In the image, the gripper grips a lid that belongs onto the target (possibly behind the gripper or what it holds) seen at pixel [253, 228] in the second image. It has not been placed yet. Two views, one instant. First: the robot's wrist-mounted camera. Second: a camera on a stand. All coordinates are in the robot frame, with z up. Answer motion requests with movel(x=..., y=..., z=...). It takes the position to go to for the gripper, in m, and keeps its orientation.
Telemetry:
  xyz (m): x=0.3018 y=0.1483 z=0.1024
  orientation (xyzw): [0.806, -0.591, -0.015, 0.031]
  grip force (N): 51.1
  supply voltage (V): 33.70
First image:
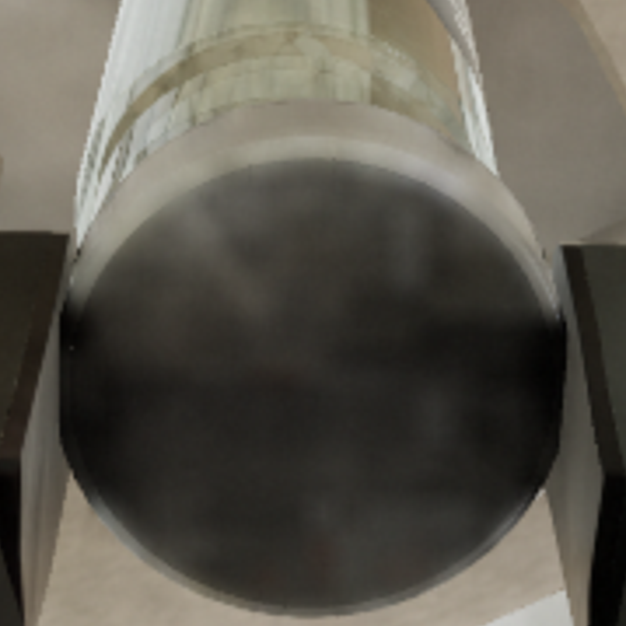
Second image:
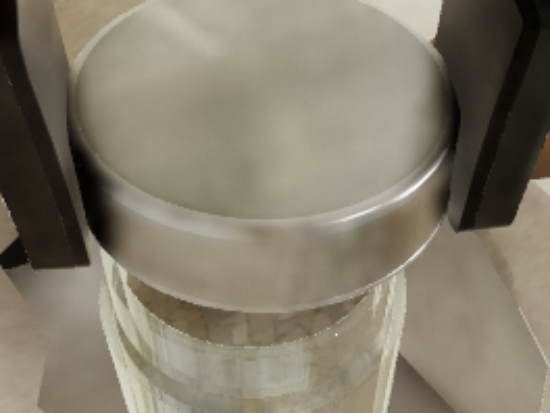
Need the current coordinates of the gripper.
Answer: x=0.3018 y=0.1483 z=0.1024

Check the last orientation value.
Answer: [0.806, -0.591, -0.015, 0.031]

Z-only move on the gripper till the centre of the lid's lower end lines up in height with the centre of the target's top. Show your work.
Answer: Now at x=0.3018 y=0.1483 z=0.1024
Move by x=0.0000 y=0.0000 z=-0.0102
x: 0.3018 + 0.0000 = 0.3018
y: 0.1483 + 0.0000 = 0.1483
z: 0.1024 - 0.0102 = 0.0922
So: movel(x=0.3018, y=0.1483, z=0.0922)
